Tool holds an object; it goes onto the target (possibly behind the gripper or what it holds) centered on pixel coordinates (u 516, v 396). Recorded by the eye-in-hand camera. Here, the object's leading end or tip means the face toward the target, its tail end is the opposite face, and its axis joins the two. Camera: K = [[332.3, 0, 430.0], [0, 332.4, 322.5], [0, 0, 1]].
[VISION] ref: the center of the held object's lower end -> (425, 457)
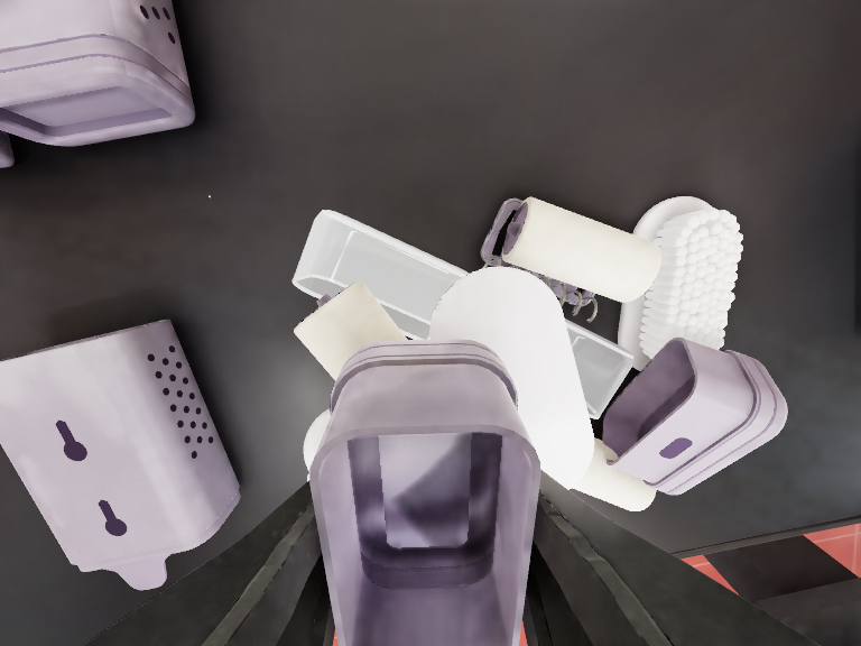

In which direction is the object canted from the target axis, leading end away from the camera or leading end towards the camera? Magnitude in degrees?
7° towards

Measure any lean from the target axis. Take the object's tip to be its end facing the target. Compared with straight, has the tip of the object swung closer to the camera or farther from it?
closer

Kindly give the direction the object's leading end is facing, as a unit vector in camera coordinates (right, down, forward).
[-0.03, -0.34, 0.94]

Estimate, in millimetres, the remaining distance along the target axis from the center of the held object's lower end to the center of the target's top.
27.0 mm

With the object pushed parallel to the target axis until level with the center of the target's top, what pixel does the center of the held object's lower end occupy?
(425, 411)
